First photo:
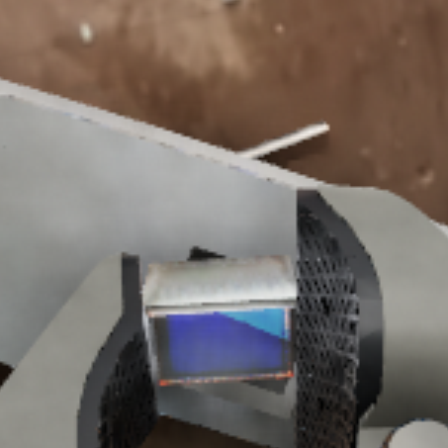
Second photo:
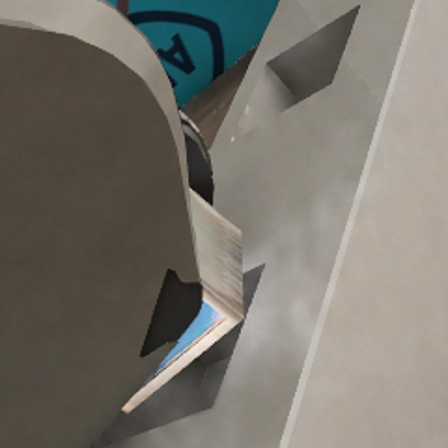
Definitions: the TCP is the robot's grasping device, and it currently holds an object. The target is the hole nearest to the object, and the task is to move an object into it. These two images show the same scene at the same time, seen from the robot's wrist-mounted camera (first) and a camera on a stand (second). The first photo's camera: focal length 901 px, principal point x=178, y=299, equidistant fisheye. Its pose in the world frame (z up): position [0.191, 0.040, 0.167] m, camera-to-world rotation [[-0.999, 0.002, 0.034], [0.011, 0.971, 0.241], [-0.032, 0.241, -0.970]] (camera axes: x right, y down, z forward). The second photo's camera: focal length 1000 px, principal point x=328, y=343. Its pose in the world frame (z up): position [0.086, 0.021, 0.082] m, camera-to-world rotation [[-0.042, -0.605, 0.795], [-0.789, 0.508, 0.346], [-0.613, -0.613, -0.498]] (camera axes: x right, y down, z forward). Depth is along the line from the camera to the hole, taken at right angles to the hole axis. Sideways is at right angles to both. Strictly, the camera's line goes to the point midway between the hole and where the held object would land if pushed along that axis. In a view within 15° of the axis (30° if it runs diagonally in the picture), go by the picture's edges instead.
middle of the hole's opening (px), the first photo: x=242, y=335
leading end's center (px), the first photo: x=223, y=320
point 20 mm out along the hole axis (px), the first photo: x=247, y=376
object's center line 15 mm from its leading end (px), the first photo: x=223, y=354
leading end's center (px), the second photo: x=186, y=318
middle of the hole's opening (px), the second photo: x=178, y=356
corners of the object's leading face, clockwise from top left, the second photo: x=139, y=319, x=241, y=231, x=243, y=318, x=127, y=414
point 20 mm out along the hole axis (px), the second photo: x=60, y=252
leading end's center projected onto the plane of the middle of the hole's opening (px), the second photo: x=198, y=329
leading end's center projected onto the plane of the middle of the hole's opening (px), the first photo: x=222, y=316
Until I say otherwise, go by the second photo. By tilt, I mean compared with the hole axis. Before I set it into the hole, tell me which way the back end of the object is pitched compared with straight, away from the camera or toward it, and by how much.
Away from the camera by 2.1°
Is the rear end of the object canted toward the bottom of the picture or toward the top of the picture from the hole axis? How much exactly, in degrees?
down, 2.7 degrees
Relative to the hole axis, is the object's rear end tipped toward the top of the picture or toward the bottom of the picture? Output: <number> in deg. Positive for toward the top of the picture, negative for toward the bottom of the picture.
-2.7
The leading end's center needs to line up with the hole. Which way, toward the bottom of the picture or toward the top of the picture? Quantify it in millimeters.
down, 4.2 mm
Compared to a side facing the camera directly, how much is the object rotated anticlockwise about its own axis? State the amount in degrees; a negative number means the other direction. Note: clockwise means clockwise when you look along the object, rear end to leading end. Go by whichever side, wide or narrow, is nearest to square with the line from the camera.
-26.1
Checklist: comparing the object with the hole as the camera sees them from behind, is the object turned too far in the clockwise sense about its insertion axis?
No
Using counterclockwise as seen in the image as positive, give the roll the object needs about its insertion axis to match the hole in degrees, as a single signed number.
-22.2
